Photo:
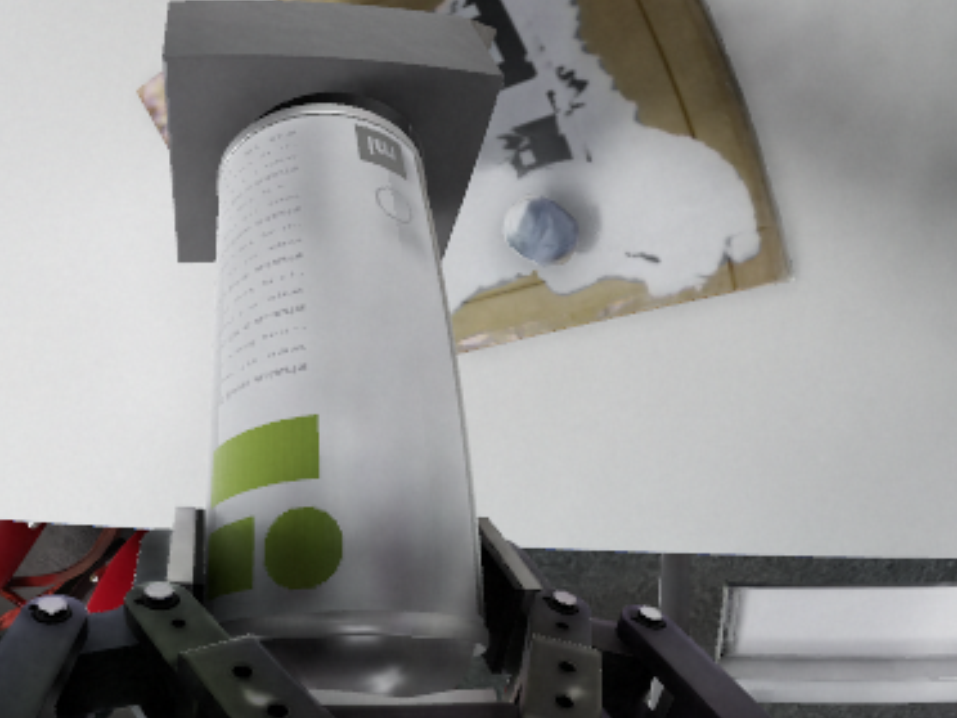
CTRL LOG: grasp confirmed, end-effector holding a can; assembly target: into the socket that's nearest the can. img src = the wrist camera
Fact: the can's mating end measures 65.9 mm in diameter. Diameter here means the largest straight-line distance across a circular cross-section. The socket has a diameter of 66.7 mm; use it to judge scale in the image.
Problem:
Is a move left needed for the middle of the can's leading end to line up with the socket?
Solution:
No
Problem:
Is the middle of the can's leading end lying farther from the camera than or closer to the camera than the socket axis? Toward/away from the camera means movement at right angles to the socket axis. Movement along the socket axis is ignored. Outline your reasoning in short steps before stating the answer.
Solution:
Leading end at (321, 184), socket at (328, 172)
Gap along the axis ≈ 15.7 mm
Pushed straight in, it lands at (316, 155)
Its miss has a component of 18.4 px closer to the camera
Scale that way ≈ 2.26 px/mm
Offset = 18.4 / 2.26 = 8.1 mm
Final answer: Closer
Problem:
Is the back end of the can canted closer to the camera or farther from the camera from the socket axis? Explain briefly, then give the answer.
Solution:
If it were straight, the can would be seen about 40° from end-on
It's seen about 43° from end-on
Its back end leans 43 - 40 = 3° farther from the camera, so its leading end points closer to the camera
Final answer: Farther
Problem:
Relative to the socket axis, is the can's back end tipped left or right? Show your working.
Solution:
Leading end at (321, 184)
50 mm back along its center line: (330, 307)
If it were straight, that would be at (340, 299)
The difference has a component of 10.8 px left
At about 3.62 px/mm, that's 10.8 / 3.62 = 3.0 mm
Its back end leans asin(3.0 / 50) = 3° that way, so its leading end points right
Final answer: Left
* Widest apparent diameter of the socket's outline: 194 px
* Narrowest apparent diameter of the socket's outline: 147 px
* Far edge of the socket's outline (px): (340, 239)
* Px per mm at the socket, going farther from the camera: 2.2
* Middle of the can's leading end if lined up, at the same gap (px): (334, 201)
